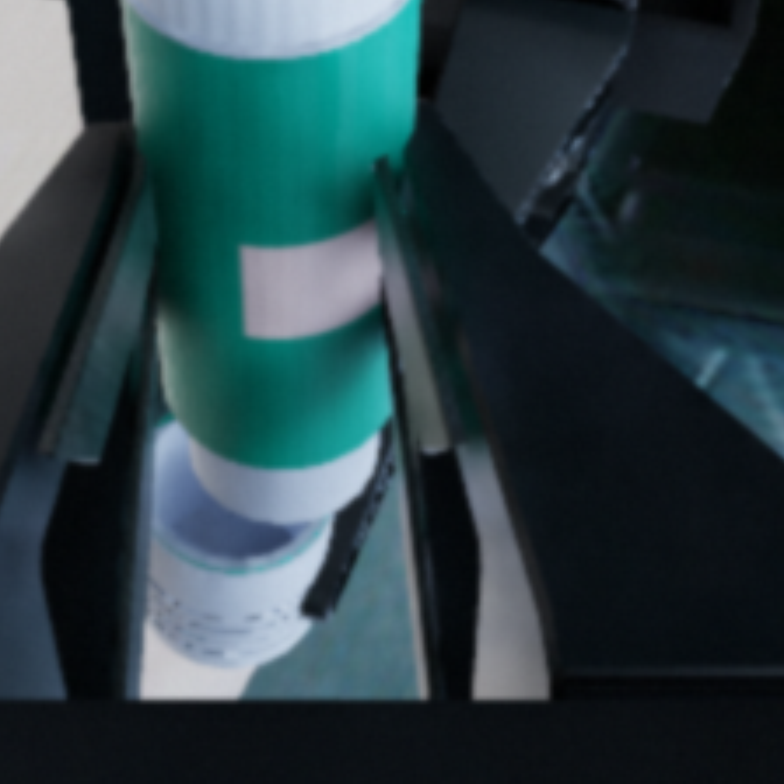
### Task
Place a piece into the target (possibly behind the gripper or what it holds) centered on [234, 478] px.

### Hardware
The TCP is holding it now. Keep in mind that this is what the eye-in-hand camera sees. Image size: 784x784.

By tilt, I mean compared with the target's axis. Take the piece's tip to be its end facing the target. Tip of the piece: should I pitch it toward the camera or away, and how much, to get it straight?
Away, 5.5°
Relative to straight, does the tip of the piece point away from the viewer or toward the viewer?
toward
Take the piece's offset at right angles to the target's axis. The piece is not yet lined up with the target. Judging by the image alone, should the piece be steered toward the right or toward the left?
Toward the left
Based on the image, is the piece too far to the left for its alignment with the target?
No
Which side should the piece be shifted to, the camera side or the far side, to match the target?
The far side, 9 mm.
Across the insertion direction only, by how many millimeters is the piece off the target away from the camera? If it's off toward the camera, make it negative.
-9 mm
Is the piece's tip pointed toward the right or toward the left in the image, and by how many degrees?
Toward the right, 4.4°
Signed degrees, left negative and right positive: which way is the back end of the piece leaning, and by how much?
-4.4°
